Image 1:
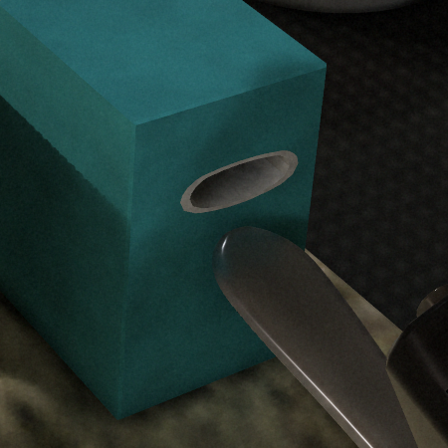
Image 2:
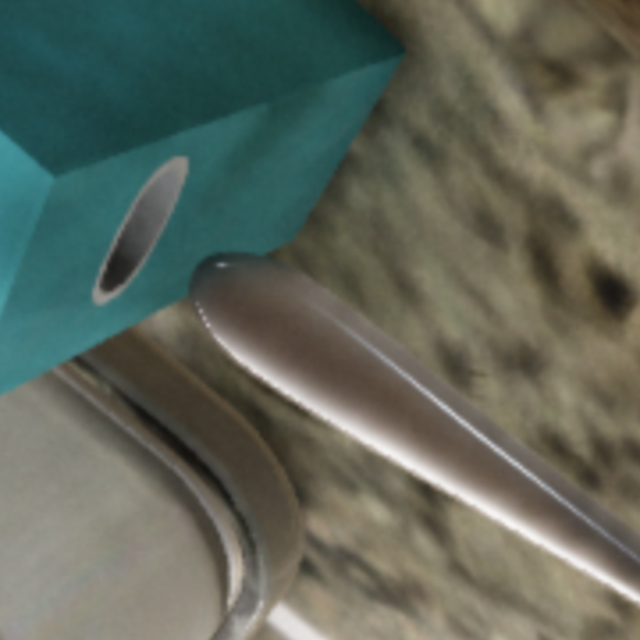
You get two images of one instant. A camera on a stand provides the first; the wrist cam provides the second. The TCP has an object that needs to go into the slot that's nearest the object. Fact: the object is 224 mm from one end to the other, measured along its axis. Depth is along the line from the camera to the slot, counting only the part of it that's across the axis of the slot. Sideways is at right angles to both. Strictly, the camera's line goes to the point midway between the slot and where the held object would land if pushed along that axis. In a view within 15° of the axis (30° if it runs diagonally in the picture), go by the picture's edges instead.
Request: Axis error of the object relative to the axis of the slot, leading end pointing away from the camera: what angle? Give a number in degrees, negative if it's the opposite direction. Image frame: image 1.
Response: -9

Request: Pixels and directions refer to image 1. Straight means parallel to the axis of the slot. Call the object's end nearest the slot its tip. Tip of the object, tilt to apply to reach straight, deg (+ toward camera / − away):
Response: -9°

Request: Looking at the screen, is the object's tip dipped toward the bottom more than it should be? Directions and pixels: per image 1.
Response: No
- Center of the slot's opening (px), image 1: (240, 182)
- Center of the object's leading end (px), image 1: (232, 231)
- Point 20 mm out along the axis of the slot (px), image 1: (307, 240)
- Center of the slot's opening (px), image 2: (139, 233)
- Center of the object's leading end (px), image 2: (194, 268)
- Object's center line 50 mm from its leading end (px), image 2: (516, 487)
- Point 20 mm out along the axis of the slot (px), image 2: (272, 349)
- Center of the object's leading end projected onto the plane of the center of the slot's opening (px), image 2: (164, 241)
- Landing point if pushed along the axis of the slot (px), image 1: (216, 218)
